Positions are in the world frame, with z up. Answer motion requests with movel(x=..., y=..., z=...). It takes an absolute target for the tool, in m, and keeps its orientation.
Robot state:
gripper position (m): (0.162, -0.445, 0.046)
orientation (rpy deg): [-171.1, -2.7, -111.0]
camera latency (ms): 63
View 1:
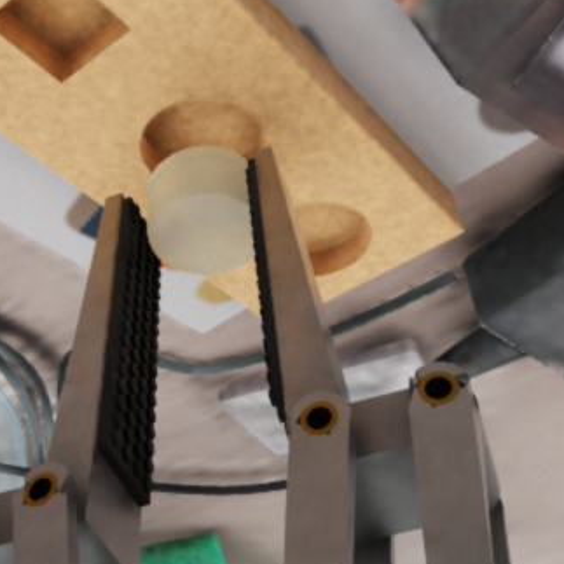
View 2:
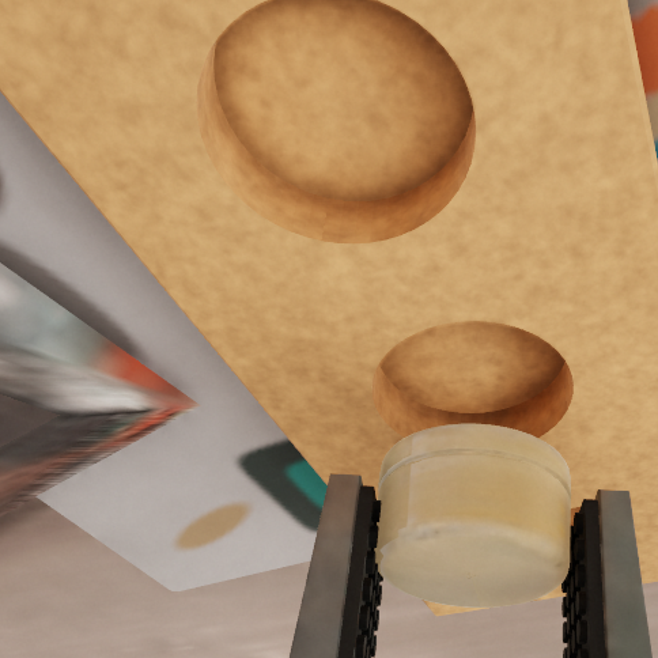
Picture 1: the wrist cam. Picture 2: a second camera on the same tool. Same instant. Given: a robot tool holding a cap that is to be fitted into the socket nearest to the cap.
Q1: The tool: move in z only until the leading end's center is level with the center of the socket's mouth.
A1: movel(x=0.162, y=-0.445, z=0.029)

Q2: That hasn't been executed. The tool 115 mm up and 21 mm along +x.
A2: movel(x=0.183, y=-0.445, z=0.161)

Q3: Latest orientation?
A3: [-171.1, -2.7, -111.0]
